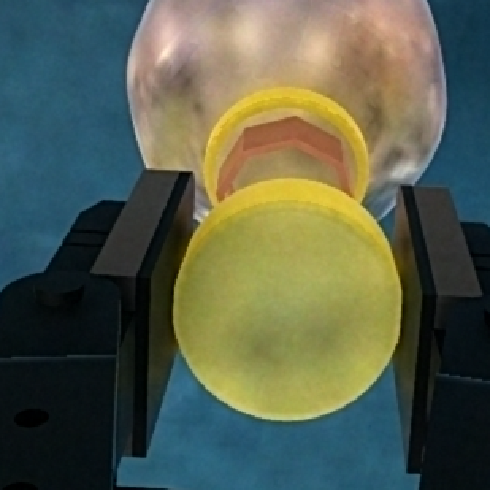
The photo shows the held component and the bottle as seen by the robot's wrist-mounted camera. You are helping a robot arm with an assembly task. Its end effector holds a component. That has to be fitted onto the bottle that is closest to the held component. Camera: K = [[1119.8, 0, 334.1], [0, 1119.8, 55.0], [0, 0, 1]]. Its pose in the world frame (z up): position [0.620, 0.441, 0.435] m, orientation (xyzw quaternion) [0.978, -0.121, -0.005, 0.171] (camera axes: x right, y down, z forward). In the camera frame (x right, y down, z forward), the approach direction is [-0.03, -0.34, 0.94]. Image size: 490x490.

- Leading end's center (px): [289, 279]
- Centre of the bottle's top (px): [285, 202]
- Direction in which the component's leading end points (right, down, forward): [-0.03, -0.11, 0.99]
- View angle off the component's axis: 18°
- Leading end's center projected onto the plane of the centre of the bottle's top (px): [290, 164]
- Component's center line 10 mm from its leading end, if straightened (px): [288, 320]
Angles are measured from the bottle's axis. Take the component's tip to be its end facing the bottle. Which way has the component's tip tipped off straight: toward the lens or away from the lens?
Away from the lens, by 13°.
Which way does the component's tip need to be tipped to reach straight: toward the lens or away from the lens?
Toward the lens, by 13°.
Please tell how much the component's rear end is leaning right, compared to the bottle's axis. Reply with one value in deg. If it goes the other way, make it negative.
0
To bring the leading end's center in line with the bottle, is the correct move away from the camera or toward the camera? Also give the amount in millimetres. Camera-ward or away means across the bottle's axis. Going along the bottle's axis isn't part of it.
7.1 mm away
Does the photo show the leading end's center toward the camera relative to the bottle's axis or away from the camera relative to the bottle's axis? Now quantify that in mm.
7.1 mm toward
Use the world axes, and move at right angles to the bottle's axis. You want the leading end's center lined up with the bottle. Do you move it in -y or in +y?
-y
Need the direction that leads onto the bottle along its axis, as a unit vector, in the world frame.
[0.00, 0.00, -1.00]
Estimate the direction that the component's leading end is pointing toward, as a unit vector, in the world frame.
[-0.05, -0.22, -0.97]
